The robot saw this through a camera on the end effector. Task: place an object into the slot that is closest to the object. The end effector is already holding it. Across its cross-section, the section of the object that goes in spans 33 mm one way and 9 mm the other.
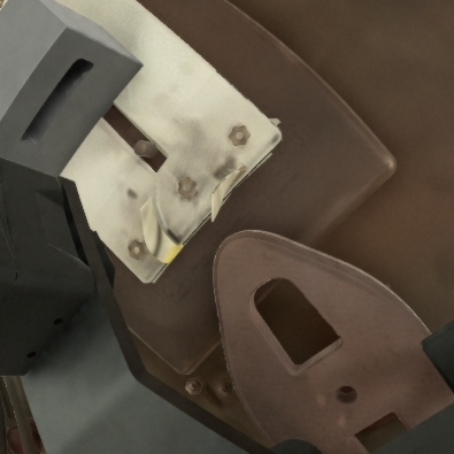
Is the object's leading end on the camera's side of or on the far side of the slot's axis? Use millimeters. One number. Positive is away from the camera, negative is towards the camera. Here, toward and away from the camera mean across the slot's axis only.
19

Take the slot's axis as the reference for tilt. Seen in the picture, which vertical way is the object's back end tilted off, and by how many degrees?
Down, 7°

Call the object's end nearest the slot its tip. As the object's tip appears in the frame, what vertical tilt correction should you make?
Tip tilted down

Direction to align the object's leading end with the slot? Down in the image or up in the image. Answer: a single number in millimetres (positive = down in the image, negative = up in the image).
10

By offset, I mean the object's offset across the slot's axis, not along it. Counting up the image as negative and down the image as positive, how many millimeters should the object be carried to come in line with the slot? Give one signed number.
+10 mm

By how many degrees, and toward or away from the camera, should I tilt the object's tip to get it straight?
4 degrees, away from the camera.

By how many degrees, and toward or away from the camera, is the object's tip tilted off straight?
4 degrees, toward the camera.
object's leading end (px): (228, 237)
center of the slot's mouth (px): (55, 102)
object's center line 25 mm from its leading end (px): (272, 295)
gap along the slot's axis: 74 mm
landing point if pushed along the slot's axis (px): (94, 102)
